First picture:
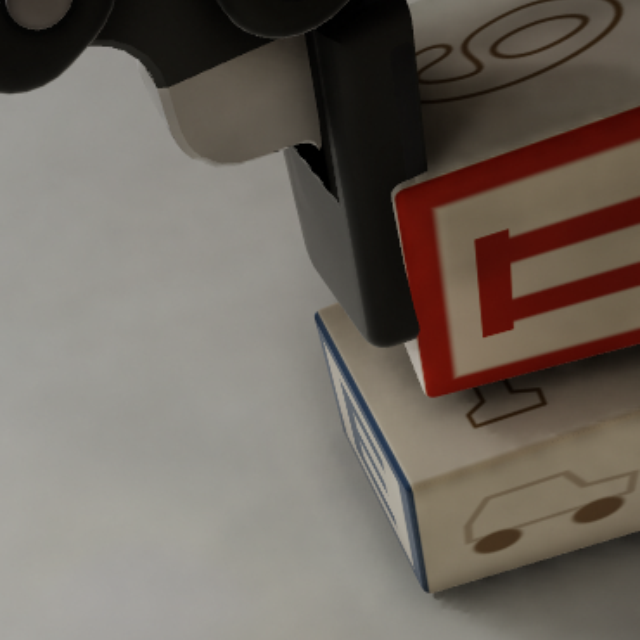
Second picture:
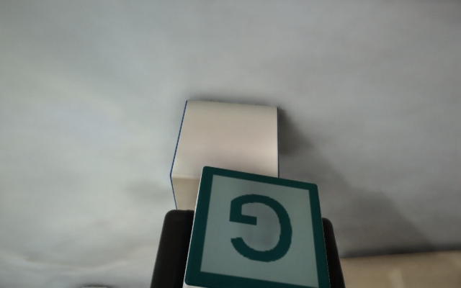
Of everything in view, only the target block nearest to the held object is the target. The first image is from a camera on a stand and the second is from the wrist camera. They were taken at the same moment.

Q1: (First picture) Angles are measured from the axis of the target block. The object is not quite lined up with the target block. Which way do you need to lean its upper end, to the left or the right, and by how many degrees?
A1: To the right, 2°
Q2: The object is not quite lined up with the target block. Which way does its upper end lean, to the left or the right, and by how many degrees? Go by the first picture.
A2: To the left, 2°
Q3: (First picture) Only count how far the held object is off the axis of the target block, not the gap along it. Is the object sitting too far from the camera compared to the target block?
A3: Yes
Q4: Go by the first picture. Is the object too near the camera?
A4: No
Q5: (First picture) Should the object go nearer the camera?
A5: Yes
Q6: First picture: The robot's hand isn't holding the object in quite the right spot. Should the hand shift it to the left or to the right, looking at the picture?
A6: It should shift it to the left.
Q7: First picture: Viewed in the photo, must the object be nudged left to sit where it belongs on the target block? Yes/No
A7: Yes
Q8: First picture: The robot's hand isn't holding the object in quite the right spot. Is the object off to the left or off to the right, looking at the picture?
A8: It's off to the right.
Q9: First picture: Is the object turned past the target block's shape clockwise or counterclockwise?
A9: clockwise
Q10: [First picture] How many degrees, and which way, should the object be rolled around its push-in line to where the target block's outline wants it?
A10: 7° counterclockwise.
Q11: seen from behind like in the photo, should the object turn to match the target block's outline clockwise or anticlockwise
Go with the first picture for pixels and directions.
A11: anticlockwise
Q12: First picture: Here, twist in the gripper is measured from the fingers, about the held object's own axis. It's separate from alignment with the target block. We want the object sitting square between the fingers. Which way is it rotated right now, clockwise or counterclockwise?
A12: Right now it's rotated clockwise, by 8°.
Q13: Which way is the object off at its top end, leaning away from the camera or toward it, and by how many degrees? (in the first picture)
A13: Away from the camera, 5°
